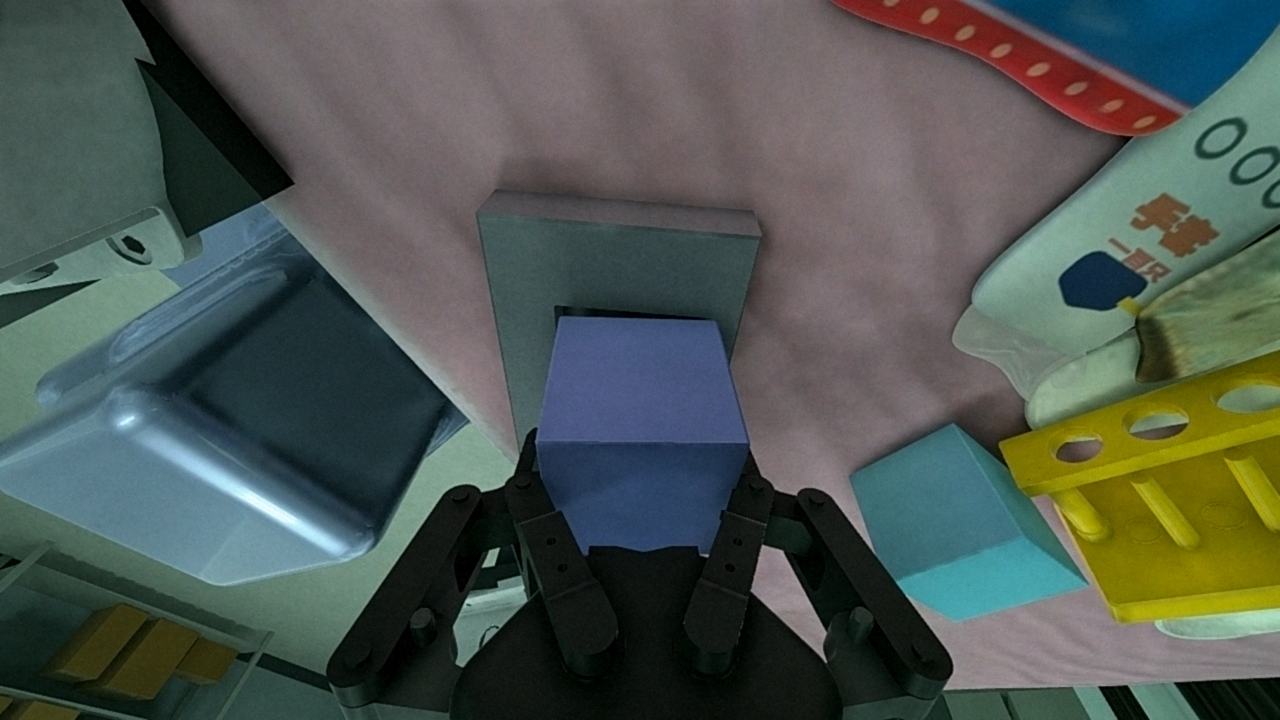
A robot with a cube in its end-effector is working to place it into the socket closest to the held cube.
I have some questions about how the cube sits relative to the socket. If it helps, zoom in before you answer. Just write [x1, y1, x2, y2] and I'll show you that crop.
[450, 160, 830, 540]
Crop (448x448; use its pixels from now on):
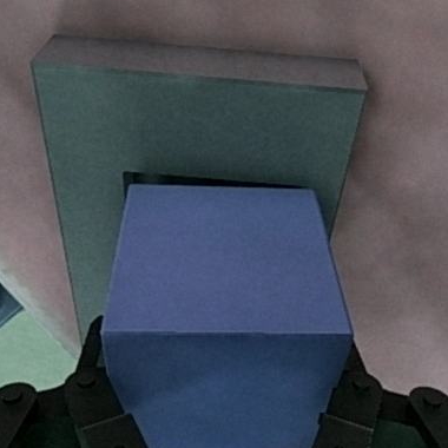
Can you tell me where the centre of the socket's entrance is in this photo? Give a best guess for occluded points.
(211, 252)
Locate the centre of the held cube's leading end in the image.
(218, 258)
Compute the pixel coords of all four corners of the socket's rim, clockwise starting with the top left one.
(122, 170), (309, 186), (282, 318), (132, 305)
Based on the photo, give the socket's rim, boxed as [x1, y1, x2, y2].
[122, 170, 309, 318]
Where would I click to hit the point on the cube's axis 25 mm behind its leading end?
(219, 305)
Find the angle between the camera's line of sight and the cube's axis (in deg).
43
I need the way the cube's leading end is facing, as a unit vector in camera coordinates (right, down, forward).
[-0.03, -0.64, 0.76]
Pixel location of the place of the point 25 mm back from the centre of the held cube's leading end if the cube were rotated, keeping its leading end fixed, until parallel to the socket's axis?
(213, 305)
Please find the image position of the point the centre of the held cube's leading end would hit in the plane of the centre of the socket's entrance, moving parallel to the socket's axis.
(219, 252)
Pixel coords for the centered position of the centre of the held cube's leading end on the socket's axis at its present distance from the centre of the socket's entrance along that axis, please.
(210, 258)
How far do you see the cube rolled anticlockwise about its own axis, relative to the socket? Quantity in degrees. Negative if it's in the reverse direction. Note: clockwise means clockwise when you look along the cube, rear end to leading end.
1
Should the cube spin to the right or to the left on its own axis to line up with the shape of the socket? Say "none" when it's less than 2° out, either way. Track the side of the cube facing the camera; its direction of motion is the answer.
none
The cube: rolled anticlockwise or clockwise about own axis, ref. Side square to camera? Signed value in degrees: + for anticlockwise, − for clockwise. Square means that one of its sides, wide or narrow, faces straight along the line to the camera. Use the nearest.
-4
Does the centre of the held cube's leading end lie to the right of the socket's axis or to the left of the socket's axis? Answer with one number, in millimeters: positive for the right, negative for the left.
3.2
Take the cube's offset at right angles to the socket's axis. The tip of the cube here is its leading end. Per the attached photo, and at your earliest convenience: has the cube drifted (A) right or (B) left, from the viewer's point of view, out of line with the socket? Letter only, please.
A
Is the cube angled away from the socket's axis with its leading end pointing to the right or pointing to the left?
Left
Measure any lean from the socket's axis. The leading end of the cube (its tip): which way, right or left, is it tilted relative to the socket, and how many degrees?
Left, 5°
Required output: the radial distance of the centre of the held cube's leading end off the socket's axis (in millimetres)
3.3
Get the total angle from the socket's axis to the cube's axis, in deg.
5
